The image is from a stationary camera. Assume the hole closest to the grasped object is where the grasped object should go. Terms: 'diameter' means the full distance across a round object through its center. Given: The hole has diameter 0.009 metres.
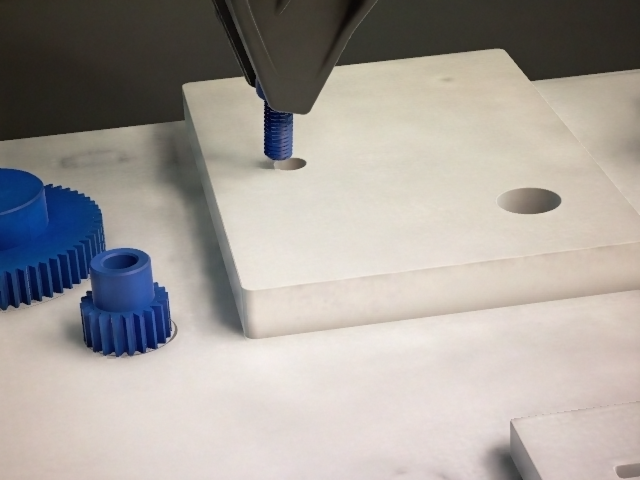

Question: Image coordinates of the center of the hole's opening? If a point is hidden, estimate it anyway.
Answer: (290, 163)
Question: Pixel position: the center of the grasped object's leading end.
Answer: (278, 153)
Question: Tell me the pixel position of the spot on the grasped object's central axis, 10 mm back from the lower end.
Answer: (278, 123)
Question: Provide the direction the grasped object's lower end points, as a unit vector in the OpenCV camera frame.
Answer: [-0.02, 0.81, 0.59]
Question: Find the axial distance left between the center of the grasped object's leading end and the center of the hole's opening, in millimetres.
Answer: 3.8 mm
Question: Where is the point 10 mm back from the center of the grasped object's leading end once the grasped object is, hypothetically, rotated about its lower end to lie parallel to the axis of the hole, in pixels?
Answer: (275, 120)
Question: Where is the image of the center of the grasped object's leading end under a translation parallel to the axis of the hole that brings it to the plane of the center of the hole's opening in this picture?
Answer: (279, 165)
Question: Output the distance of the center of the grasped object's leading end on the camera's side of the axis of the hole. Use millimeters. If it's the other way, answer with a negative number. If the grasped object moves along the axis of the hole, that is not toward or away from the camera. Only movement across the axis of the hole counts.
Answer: 1.1
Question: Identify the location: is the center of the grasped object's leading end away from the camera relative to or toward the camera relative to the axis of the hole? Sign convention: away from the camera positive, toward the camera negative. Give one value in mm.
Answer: -1.1
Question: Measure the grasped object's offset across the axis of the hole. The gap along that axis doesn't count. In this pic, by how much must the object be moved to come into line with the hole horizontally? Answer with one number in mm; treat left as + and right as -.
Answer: -3.1 mm
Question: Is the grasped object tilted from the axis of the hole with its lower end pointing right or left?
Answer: Left
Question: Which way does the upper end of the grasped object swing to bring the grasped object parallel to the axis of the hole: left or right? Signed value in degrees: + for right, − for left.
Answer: -4
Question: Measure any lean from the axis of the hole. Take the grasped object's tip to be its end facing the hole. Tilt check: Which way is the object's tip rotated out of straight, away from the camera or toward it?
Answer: The tip is rotated 11° away from the camera.
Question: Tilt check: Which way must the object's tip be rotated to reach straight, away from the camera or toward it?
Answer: The tip must be rotated 11° toward the camera.
